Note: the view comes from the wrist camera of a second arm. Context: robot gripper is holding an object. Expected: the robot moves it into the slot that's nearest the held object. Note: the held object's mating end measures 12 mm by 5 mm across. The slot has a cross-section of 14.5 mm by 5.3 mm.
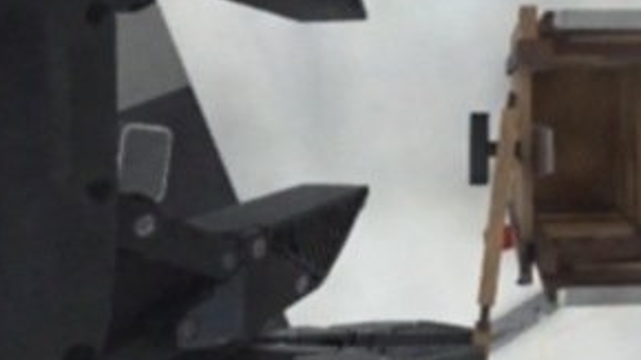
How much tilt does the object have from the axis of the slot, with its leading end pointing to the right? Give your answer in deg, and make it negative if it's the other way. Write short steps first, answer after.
Leading end at [512, 92]
50 mm back along its center line: [501, 183]
If it were straight, that would be at [513, 183]
The difference has a component of 12.3 px to the left
At about 1.84 px/mm, that's 12.3 / 1.84 = 6.7 mm
Its back end leans asin(6.7 / 50) = 8° that way, so its leading end points to the right
Answer: 8

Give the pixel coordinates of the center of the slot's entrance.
[528, 62]

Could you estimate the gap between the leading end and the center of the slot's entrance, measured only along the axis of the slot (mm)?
17.5 mm

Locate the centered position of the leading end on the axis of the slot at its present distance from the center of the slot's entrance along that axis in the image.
[528, 92]

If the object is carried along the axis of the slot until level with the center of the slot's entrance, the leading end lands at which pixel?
[512, 61]
